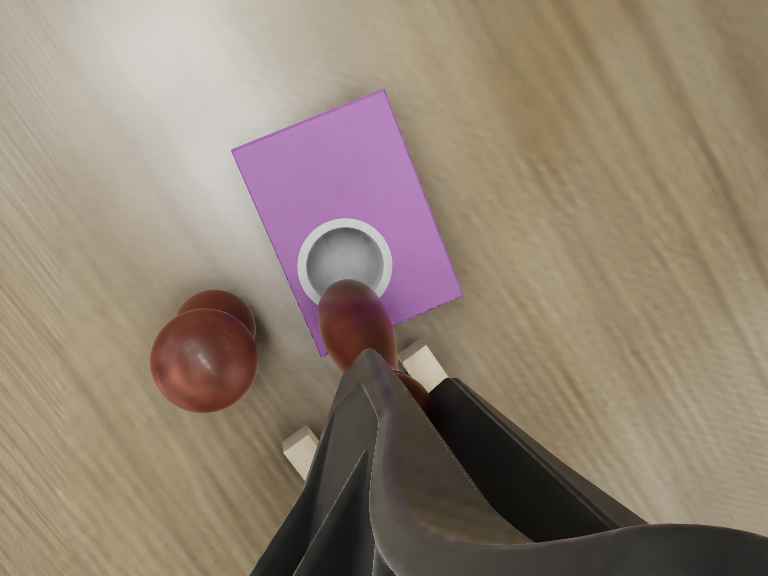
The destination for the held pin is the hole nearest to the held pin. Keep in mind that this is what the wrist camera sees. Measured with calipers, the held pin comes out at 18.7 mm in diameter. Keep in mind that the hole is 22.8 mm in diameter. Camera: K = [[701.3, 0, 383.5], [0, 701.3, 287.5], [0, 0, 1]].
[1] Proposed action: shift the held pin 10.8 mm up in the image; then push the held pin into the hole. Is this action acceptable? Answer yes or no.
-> No. Swing the held pin's tail end 11° up in the image, pivoting on its leading end. Then make that move, and guide it straight in.

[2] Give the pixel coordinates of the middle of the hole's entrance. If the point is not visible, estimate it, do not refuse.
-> (345, 266)

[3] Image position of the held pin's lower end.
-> (347, 305)

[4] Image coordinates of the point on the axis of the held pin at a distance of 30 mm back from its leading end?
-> (363, 348)

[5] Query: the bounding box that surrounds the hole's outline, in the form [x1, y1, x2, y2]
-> [306, 227, 383, 304]

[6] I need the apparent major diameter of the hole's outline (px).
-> 78 px

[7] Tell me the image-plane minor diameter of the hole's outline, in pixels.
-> 77 px

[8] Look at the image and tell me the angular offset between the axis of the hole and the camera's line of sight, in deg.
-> 9°

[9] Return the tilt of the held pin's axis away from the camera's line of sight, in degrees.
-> 22°

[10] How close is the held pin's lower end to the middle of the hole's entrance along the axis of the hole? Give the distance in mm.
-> Hard to tell from nearly end-on: roughly 0 to 22 mm. A look from the side would help.

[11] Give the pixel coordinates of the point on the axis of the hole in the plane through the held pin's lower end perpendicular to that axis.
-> (347, 268)
